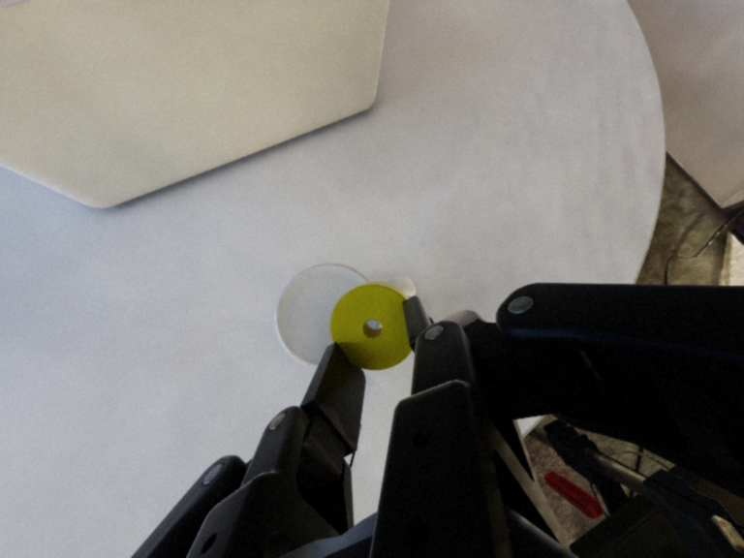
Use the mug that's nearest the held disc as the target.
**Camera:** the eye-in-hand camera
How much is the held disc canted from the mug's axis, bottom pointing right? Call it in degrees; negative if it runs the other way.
9

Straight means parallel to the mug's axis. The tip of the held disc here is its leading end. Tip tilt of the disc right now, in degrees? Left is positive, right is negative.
-9°

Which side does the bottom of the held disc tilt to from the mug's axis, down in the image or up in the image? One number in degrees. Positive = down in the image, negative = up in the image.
-24

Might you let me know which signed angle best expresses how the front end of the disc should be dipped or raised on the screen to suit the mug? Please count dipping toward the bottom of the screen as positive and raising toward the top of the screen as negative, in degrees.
+24°

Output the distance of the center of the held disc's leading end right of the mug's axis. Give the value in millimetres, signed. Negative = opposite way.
26.1

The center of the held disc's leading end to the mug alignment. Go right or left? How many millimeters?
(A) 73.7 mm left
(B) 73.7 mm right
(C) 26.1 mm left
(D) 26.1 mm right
C

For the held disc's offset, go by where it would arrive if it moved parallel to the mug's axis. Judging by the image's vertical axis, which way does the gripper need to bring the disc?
Up

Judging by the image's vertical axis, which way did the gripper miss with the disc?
Down
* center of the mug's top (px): (328, 313)
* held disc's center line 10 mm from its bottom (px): (373, 328)
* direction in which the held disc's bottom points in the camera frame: [0.12, -0.13, 0.98]

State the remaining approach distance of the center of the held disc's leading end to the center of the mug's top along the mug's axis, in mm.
Hard to tell from nearly end-on: probably 36 to 52 mm. A look from the side would help.
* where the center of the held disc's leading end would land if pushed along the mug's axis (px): (372, 329)
